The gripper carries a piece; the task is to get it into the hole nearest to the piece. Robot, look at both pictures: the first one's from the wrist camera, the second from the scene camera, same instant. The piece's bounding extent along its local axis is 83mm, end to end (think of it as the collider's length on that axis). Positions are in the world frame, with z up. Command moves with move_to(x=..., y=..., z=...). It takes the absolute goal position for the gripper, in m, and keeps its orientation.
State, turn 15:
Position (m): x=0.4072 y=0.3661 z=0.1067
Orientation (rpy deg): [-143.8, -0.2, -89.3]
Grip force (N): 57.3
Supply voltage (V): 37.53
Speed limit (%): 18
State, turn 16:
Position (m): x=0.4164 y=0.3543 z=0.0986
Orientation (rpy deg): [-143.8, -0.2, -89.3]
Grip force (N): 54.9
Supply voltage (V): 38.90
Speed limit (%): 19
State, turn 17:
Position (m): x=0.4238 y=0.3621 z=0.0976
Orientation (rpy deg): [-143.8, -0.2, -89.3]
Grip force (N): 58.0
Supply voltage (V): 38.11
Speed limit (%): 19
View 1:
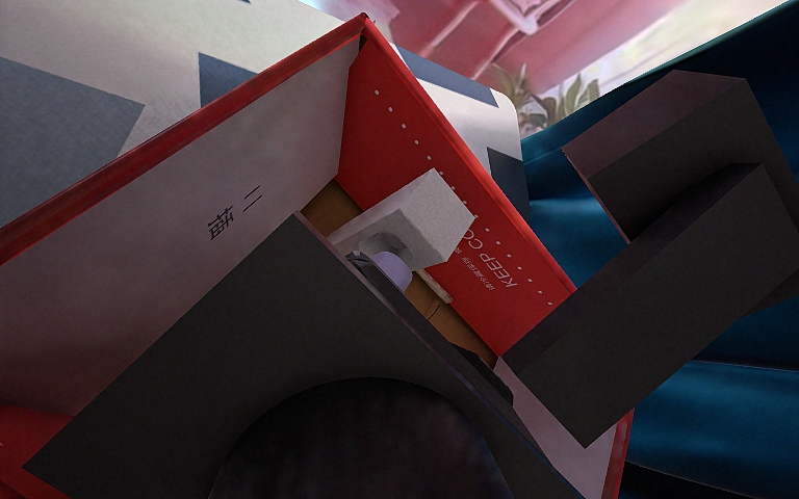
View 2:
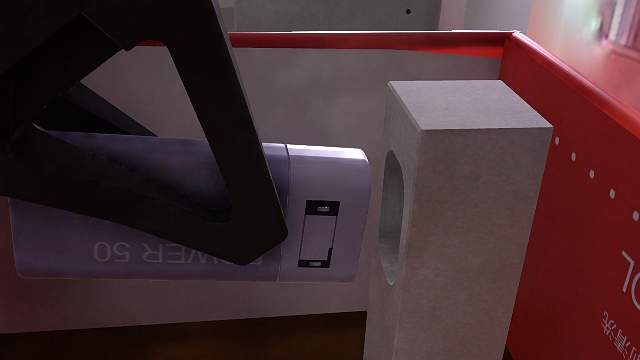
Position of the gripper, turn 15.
x=0.4072 y=0.3661 z=0.1067
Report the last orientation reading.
[-143.8, -0.2, -89.3]
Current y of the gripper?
0.3621 m
